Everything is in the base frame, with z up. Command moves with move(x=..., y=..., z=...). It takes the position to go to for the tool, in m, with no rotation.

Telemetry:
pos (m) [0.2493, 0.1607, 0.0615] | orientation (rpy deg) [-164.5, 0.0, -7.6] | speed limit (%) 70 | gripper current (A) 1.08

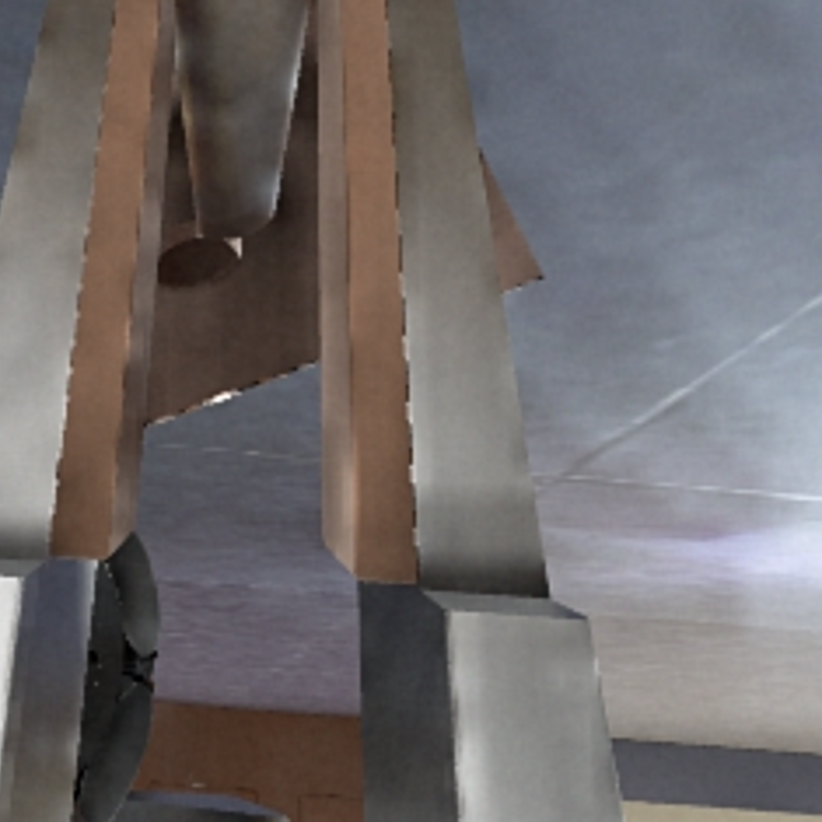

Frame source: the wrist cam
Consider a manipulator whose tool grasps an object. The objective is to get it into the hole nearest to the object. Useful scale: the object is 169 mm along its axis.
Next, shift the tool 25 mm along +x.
move(x=0.2743, y=0.1607, z=0.0615)
